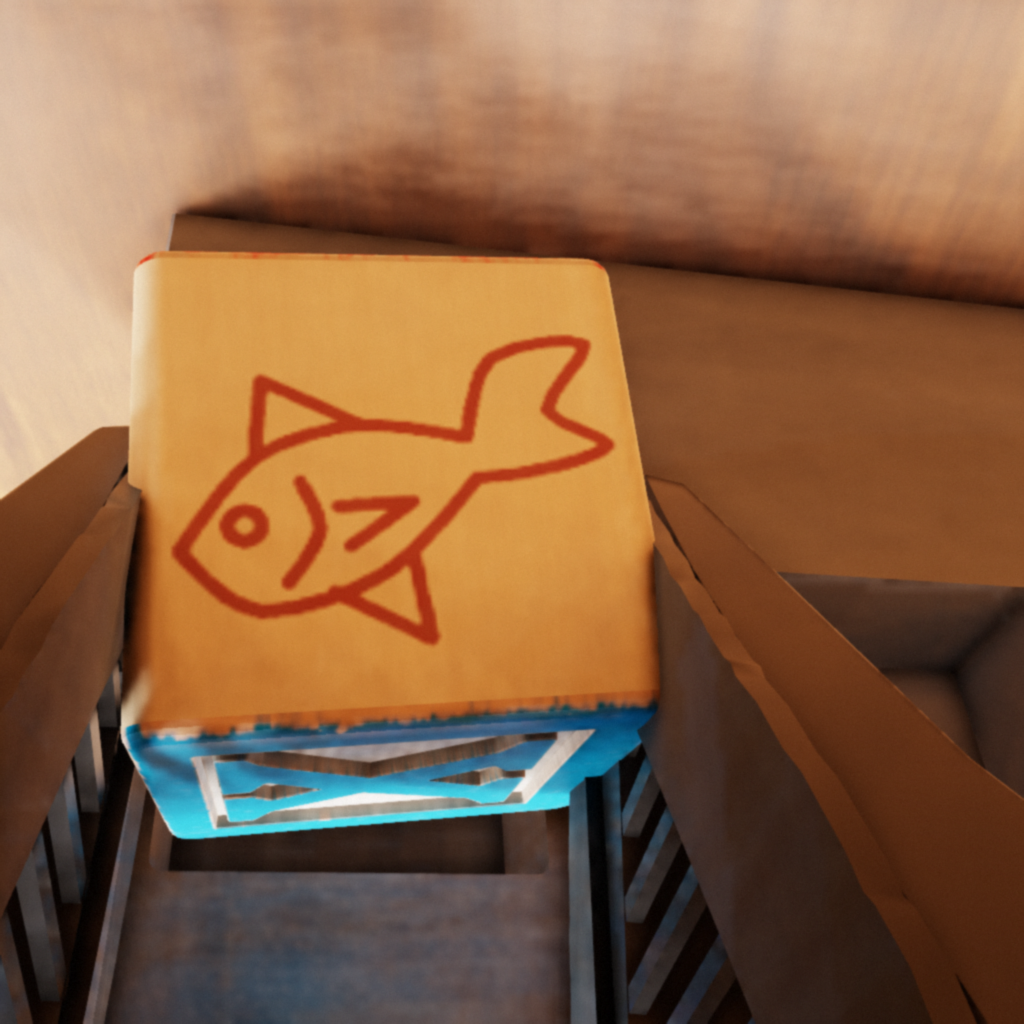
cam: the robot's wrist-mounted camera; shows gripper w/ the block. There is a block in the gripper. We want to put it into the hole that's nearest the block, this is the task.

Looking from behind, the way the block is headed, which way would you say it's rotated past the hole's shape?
Counterclockwise.
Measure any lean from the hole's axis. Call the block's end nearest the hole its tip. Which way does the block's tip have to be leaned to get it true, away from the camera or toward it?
Toward
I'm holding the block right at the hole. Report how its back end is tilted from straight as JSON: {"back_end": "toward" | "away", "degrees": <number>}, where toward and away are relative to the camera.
{"back_end": "toward", "degrees": 12}
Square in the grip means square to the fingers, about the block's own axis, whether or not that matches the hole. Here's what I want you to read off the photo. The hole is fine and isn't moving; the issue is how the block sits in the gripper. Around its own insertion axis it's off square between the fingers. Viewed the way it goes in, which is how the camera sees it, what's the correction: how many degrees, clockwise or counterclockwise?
7 degrees clockwise
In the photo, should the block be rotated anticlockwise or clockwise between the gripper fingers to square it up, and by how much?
It should be rotated 7° clockwise between the fingers.
